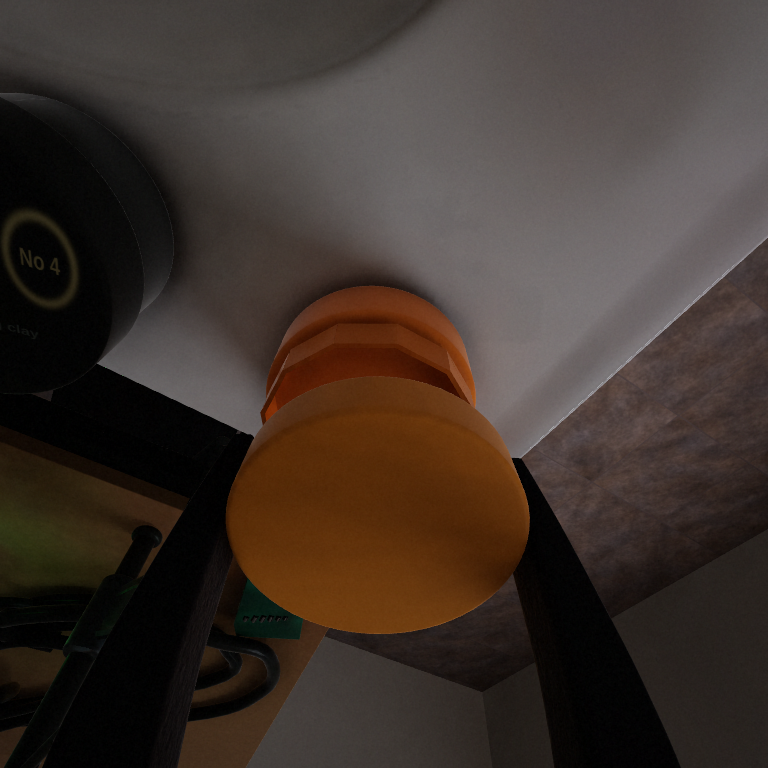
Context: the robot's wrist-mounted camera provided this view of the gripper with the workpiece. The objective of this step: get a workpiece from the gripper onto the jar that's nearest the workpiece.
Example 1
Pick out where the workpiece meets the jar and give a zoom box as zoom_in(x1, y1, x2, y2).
zoom_in(230, 260, 640, 670)
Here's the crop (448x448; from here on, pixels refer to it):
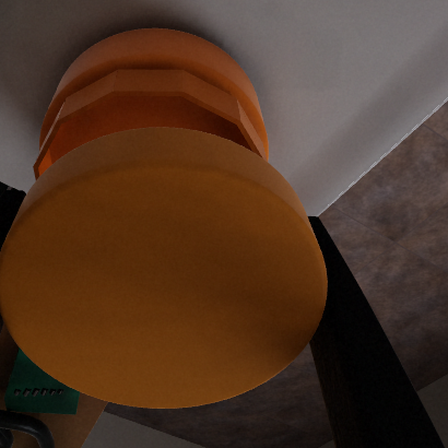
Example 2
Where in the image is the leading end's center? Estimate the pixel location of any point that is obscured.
(162, 256)
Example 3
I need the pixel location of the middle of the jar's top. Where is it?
(151, 192)
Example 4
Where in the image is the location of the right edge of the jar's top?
(268, 200)
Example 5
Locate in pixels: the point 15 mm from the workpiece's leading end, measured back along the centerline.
(161, 301)
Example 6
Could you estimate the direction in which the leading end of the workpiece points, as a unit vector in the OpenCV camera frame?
[0.01, -0.46, 0.89]
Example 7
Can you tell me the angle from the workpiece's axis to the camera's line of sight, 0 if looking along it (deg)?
41.0°
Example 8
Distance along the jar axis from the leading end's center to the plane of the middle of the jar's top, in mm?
21 mm
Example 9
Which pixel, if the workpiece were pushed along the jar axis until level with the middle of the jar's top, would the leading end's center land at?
(165, 200)
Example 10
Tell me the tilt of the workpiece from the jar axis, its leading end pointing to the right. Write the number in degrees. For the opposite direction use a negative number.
-0.9
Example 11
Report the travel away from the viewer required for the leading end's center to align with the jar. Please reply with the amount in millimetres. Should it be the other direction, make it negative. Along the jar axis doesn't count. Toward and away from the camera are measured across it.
-3
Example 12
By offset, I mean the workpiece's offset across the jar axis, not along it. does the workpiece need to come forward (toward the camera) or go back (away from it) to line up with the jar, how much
forward, 3 mm
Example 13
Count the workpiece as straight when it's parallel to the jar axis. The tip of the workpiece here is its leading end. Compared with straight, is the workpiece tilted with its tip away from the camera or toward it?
It's tilted with its tip away from the camera.
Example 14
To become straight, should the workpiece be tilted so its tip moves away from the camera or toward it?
It should be tilted so its tip moves toward the camera.
